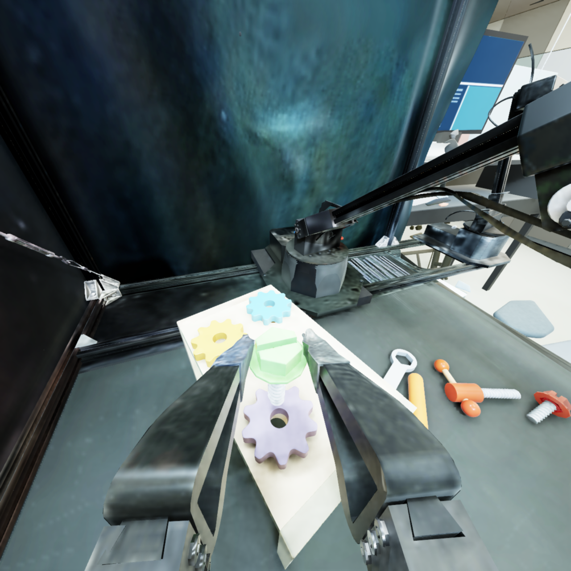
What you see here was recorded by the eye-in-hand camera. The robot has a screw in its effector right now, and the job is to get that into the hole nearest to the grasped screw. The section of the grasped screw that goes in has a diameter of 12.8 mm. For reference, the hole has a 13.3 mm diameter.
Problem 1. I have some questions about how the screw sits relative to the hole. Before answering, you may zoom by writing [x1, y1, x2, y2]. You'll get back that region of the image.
[220, 350, 320, 450]
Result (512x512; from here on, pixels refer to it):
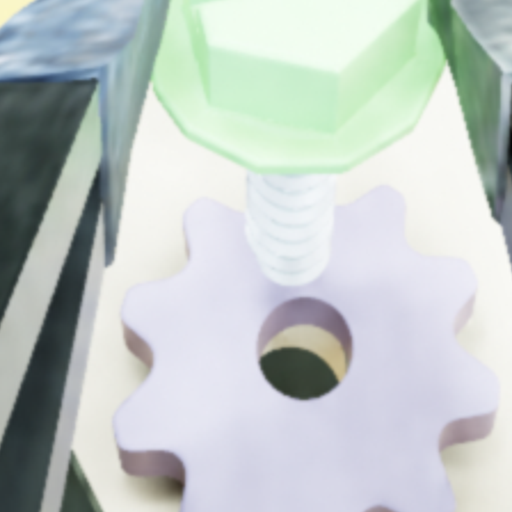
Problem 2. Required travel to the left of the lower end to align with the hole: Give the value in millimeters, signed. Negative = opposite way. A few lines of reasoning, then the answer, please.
Lower end at [292, 247], hole at [304, 346]
Gap along the axis ≈ 9.1 mm
Pushed straight in, it lands at [292, 280]
Its miss has a component of 13.2 px to the left
Scale that way ≈ 7.04 px/mm
Offset = 13.2 / 7.04 = 1.9 mm
So: -1.9
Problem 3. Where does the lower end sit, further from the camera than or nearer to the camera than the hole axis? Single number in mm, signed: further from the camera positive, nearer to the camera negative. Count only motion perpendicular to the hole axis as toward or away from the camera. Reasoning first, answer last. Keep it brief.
Lower end at [292, 247], hole at [304, 346]
Gap along the axis ≈ 9.1 mm
Pushed straight in, it lands at [292, 280]
Its miss has a component of 65.9 px further from the camera
Scale that way ≈ 7.33 px/mm
Offset = 65.9 / 7.33 = 9.0 mm
So: 9.0
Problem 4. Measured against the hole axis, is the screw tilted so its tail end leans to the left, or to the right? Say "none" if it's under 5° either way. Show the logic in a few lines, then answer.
Lower end at [292, 247]
50 mm back along its center line: [303, 23]
If it were straight, that would be at [293, 21]
The difference has a component of 9.7 px to the right
At about 8.69 px/mm, that's 9.7 / 8.69 = 1.1 mm
Its tail end leans asin(1.1 / 50) = 1° that way, so its lower end points to the left
So: none
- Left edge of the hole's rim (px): [256, 346]
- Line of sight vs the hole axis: 24°
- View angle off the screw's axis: 27°
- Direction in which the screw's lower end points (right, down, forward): [-0.05, 0.81, 0.58]
